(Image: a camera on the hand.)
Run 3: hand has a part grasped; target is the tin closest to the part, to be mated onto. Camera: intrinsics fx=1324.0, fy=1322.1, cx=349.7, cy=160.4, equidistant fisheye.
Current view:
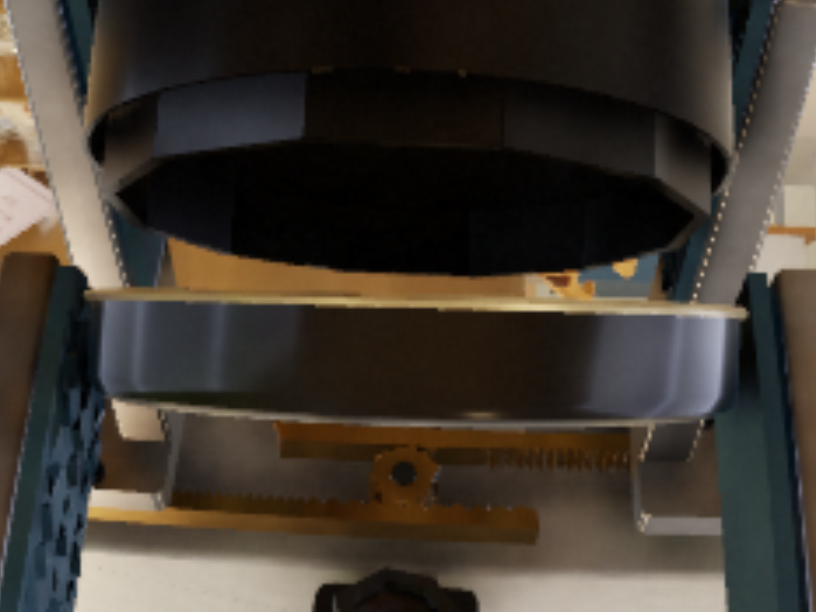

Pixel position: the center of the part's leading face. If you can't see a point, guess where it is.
(415, 304)
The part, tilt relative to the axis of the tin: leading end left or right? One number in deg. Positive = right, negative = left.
-1
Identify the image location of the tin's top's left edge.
(107, 209)
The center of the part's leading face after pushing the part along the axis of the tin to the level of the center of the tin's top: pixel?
(418, 239)
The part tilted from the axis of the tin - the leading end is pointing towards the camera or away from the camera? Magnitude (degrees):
8 degrees towards
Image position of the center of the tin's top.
(404, 223)
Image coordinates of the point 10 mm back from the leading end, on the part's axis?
(412, 401)
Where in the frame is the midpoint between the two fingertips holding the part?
(414, 315)
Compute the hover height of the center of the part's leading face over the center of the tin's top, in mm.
6.8
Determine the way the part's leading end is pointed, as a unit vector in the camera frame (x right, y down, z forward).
[0.03, -0.99, 0.13]
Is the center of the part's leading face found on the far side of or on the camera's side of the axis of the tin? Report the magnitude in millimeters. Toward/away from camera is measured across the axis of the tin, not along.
7.5 mm to the far side
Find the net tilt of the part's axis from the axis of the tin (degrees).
8
